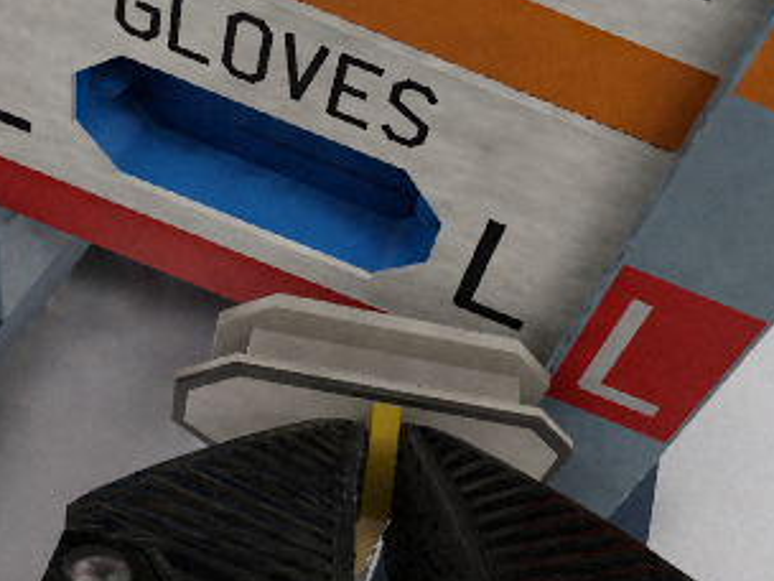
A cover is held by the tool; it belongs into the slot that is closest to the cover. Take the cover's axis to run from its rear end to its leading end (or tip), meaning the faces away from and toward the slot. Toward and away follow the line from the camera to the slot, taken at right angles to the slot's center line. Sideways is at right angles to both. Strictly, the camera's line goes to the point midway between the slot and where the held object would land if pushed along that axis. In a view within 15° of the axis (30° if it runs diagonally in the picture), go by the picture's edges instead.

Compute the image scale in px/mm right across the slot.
6.8
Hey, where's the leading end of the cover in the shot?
(382, 360)
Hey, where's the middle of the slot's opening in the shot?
(251, 173)
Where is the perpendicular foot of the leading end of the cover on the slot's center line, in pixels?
(218, 224)
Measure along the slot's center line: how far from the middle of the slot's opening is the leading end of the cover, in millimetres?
11.1 mm
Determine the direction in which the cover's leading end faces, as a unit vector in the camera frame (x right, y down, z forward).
[0.04, -0.73, 0.68]
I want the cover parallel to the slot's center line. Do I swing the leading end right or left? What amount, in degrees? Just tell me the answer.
13.2° right
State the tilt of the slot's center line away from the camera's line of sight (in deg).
49.7
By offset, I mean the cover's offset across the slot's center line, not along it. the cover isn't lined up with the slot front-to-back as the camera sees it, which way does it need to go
forward, toward the camera
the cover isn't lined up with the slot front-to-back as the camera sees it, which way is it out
back, away from the camera
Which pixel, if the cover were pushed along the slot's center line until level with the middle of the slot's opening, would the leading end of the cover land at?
(404, 305)
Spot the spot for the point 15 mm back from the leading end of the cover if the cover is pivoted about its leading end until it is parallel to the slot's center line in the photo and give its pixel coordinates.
(348, 443)
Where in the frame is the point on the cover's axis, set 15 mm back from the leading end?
(371, 451)
